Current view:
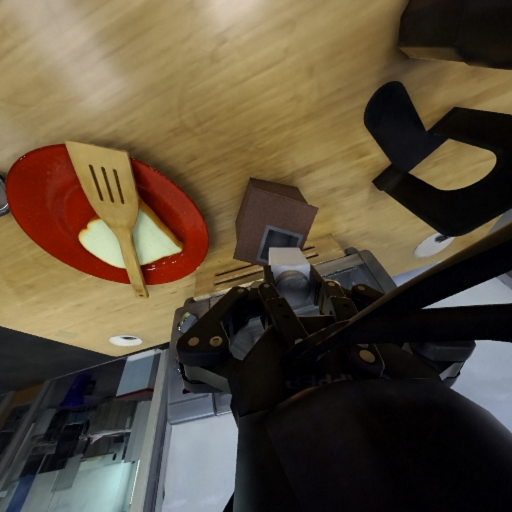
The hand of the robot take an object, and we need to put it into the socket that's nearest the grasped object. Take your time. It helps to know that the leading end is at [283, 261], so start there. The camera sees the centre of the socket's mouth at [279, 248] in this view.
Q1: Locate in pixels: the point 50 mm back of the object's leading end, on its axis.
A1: [289, 281]
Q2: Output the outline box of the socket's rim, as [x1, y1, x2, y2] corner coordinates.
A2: [259, 229, 299, 265]
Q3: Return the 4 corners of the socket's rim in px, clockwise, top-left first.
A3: [269, 229], [299, 237], [288, 265], [259, 258]
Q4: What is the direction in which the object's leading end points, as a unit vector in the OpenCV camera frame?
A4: [0.02, -0.34, 0.94]
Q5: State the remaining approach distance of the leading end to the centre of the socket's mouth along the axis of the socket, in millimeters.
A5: Hard to tell from this far: about 0 to 24 mm. A closer look would help.
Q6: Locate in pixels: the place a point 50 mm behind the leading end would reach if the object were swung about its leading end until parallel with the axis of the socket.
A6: [289, 283]
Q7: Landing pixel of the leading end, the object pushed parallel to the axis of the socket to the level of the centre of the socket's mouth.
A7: [281, 255]
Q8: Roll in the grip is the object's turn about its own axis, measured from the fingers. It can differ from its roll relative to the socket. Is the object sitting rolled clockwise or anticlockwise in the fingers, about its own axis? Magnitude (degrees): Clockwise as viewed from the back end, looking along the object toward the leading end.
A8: 0°
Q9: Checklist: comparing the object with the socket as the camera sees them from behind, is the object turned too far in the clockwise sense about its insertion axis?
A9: No
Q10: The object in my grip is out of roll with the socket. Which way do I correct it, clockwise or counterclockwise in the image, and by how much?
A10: Clockwise, by 16°.
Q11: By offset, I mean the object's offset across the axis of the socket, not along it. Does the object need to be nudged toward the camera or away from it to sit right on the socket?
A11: Toward it
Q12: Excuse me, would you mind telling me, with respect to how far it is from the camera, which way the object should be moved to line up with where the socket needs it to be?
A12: Nearer the camera
